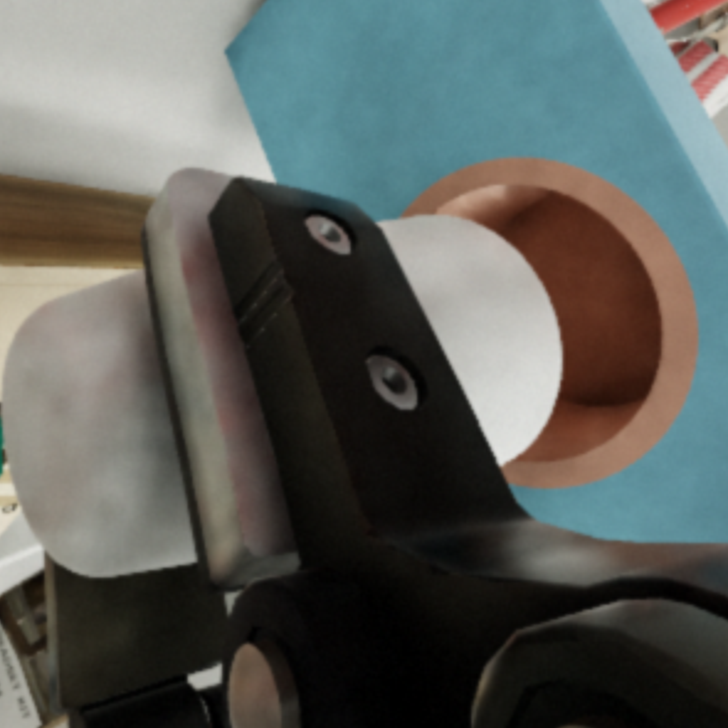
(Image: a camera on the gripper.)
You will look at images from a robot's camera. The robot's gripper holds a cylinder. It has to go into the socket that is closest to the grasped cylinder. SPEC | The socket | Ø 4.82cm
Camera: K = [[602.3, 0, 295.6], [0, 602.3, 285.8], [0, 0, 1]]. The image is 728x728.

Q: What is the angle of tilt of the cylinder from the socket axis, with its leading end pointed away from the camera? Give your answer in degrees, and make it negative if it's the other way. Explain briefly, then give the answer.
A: If it were straight, the cylinder would be seen about 32° from end-on
It's seen about 36° from end-on
Its rear end leans 36 - 32 = 4° away from the camera, so its leading end points toward the camera
=> -4

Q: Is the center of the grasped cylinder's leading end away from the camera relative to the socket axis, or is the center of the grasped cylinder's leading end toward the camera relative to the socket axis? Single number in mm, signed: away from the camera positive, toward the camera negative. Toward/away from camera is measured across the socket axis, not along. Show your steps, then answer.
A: Leading end at (435, 343), socket at (503, 324)
Gap along the axis ≈ 6.2 mm
Pushed straight in, it lands at (453, 337)
Its miss has a component of 51.9 px away from the camera
Scale that way ≈ 5.06 px/mm
Offset = 51.9 / 5.06 = 10.3 mm
=> +10.3

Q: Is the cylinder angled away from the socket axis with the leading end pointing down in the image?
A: yes
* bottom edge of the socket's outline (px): (556, 461)
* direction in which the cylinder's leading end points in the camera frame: [0.74, -0.08, 0.67]
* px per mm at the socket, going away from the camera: 5.4
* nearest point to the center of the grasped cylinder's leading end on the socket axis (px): (487, 330)
